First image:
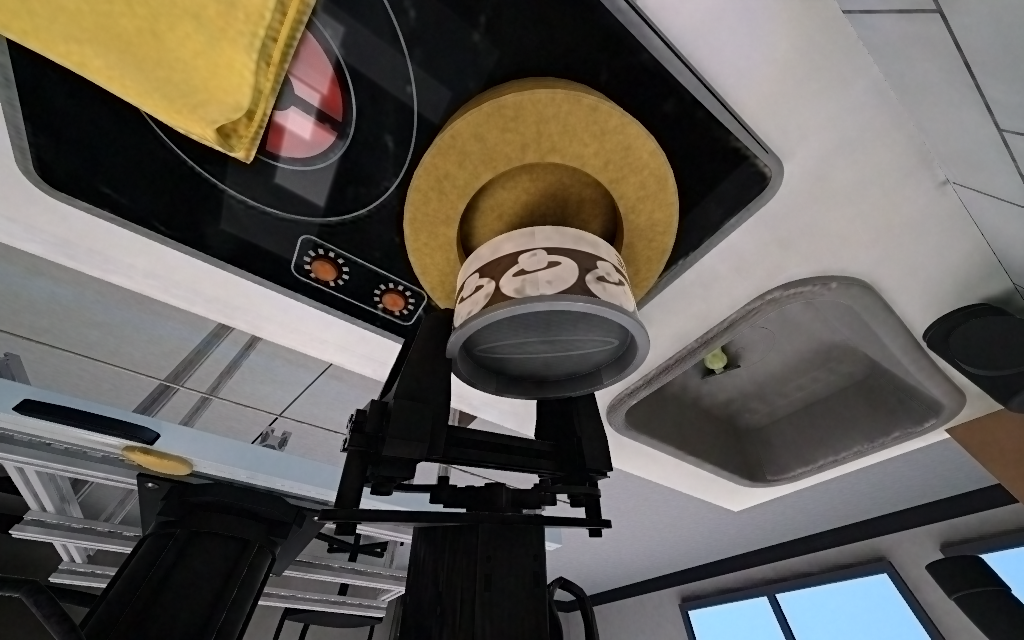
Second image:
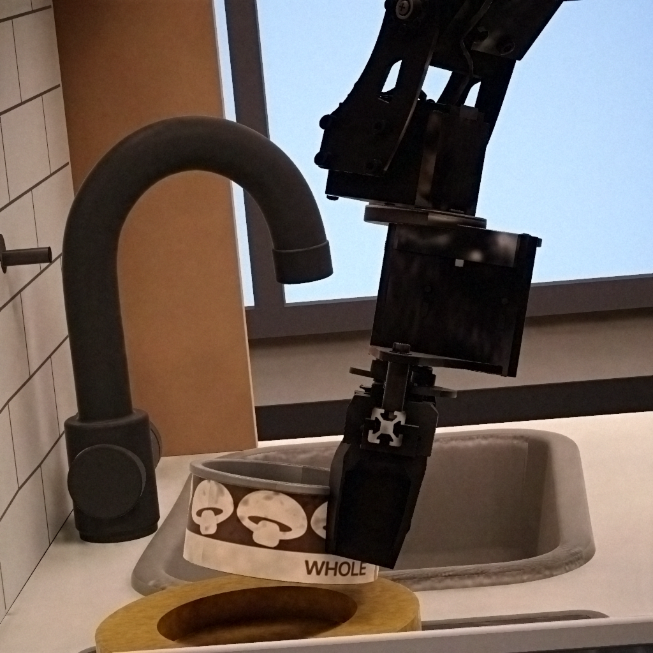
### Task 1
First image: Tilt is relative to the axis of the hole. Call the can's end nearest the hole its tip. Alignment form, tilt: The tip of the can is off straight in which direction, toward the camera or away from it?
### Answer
The tip is off straight by 14° toward the camera.

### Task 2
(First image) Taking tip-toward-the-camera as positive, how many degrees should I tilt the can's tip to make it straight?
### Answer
-14 degrees

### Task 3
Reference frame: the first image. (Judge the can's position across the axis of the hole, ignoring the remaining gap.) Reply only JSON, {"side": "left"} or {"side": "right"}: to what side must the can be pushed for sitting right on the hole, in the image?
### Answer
{"side": "right"}

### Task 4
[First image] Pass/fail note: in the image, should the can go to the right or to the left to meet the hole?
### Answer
To the right

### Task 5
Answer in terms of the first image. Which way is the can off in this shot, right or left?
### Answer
It's off to the left.

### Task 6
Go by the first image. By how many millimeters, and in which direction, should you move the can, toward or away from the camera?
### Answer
10.2 mm toward the camera

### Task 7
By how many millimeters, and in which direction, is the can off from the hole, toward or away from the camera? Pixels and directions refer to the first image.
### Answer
10.2 mm away from the camera
